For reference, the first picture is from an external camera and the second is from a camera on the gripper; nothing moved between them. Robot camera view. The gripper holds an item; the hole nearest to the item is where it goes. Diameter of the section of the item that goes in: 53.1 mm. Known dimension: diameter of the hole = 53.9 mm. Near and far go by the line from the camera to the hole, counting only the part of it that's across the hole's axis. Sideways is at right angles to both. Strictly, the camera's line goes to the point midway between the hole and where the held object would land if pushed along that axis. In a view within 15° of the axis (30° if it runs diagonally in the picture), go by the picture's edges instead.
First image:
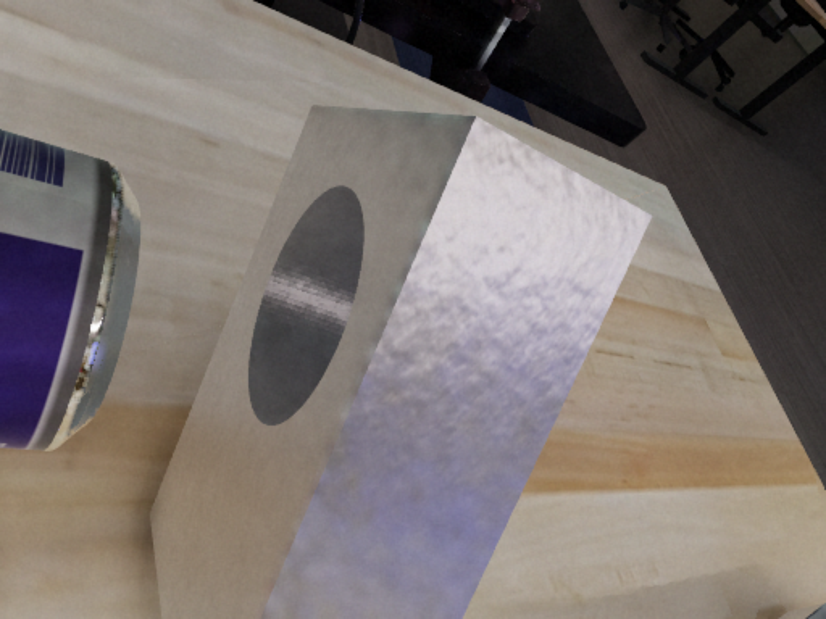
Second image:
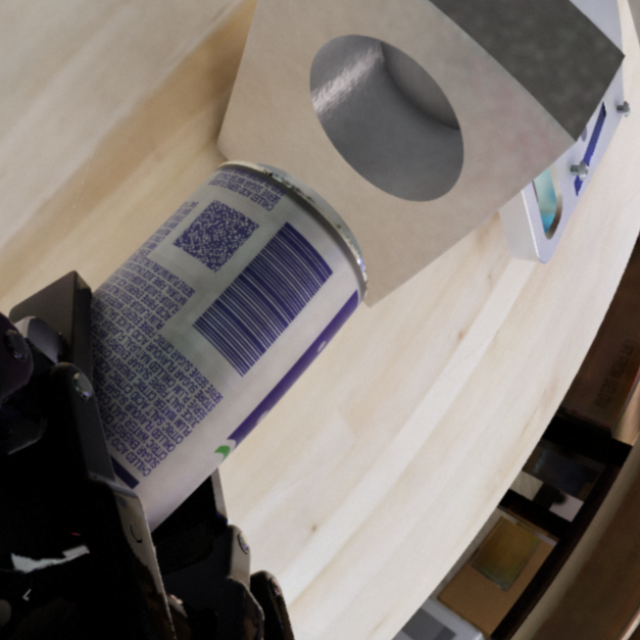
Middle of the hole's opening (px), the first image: (299, 302)
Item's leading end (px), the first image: (106, 308)
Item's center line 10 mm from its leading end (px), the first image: (46, 298)
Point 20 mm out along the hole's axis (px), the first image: (209, 273)
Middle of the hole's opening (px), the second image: (382, 122)
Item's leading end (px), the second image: (299, 224)
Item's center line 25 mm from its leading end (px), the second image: (239, 290)
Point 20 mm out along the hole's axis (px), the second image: (340, 161)
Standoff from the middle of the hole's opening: 36.1 mm
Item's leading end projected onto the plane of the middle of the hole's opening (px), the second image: (376, 151)
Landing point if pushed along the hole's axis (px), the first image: (283, 358)
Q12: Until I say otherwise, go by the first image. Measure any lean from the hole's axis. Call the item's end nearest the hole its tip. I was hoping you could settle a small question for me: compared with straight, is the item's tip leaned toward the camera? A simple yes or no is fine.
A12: No
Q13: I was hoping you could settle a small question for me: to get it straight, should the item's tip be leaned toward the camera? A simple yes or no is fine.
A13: Yes
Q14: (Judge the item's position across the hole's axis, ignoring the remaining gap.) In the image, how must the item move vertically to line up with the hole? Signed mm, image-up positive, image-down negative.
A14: +12.5 mm
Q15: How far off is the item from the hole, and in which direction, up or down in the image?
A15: 12.5 mm down
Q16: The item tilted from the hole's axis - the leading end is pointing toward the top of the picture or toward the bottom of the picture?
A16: Up
